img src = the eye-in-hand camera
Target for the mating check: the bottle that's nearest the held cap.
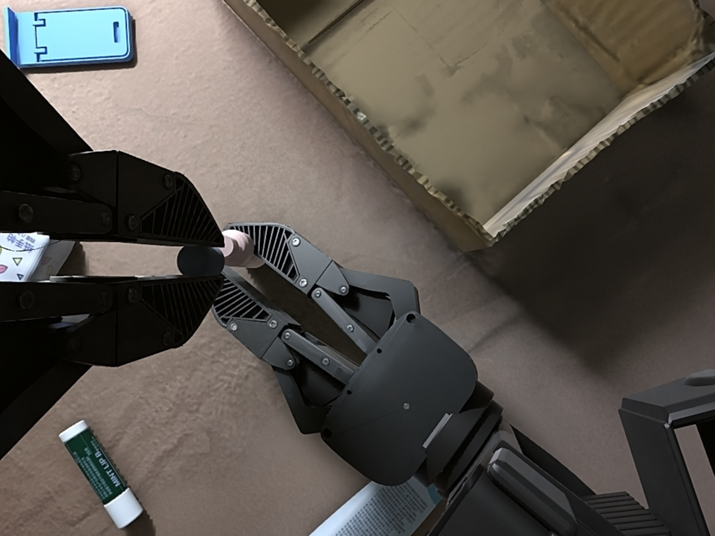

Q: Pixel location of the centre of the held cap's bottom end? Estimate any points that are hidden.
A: (211, 261)
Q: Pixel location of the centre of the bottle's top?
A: (222, 246)
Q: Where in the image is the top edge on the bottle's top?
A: (224, 235)
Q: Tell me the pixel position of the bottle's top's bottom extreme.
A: (220, 257)
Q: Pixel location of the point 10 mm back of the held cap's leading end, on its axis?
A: (198, 261)
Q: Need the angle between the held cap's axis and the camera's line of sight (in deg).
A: 33.0
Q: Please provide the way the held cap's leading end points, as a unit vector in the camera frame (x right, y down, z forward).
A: [0.25, 0.01, 0.97]
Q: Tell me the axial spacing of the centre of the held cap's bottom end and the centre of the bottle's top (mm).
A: 27
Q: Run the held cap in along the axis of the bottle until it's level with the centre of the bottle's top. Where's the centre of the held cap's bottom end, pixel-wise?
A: (228, 263)
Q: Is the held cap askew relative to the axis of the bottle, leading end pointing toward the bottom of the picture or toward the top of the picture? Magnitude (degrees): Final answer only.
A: 2.4° up
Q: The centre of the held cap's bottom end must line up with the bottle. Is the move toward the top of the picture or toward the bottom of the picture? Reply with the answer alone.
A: Up
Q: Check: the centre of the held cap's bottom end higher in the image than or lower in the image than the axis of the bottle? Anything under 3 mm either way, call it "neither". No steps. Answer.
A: Lower
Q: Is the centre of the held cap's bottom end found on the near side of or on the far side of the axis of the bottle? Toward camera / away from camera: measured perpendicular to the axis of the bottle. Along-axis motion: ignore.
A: Near side
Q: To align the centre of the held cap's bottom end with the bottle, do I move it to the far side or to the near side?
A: Far side
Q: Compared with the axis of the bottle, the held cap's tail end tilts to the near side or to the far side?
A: Far side
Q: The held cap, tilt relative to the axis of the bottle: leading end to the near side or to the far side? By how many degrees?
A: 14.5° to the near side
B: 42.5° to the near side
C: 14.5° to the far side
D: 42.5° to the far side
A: A
